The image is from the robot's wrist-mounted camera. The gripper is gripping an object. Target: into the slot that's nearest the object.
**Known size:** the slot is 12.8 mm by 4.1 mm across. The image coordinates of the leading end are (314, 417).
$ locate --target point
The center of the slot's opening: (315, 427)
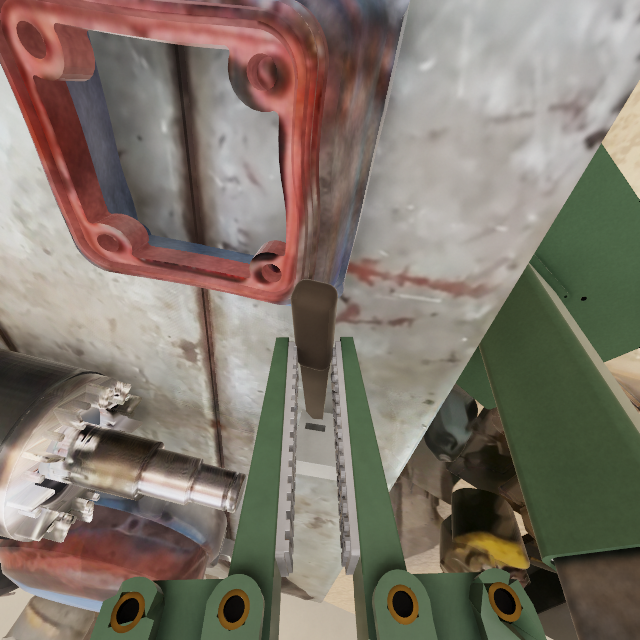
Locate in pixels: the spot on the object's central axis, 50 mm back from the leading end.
(314, 385)
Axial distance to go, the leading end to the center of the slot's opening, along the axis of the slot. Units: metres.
0.0142 m
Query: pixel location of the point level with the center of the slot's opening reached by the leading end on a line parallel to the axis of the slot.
(315, 426)
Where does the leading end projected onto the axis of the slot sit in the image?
(314, 418)
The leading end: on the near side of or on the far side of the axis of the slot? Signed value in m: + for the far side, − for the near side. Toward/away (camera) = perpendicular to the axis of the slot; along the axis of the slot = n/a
+0.0004
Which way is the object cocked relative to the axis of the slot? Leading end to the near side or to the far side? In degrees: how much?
Far side, 4.6°
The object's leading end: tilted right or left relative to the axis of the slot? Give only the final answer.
Left
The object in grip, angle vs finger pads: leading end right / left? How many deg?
Right, 0.3°
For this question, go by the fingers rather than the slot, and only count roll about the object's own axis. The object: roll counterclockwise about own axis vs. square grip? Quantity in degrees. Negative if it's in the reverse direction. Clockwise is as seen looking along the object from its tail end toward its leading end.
-17.0
